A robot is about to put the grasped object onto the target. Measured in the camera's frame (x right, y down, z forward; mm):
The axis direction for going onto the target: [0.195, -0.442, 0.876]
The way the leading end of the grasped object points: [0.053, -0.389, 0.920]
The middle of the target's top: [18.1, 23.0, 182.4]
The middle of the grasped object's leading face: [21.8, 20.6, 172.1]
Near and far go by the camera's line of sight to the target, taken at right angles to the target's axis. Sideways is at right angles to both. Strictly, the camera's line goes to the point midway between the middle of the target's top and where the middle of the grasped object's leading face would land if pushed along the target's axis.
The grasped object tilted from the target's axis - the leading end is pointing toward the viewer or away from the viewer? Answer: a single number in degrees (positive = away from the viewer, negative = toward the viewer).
5
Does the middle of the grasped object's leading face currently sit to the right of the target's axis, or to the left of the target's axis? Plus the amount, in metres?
0.0046 m right
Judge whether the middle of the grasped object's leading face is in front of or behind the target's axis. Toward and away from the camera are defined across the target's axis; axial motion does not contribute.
In front
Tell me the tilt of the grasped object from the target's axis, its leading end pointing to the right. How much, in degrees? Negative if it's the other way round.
-8
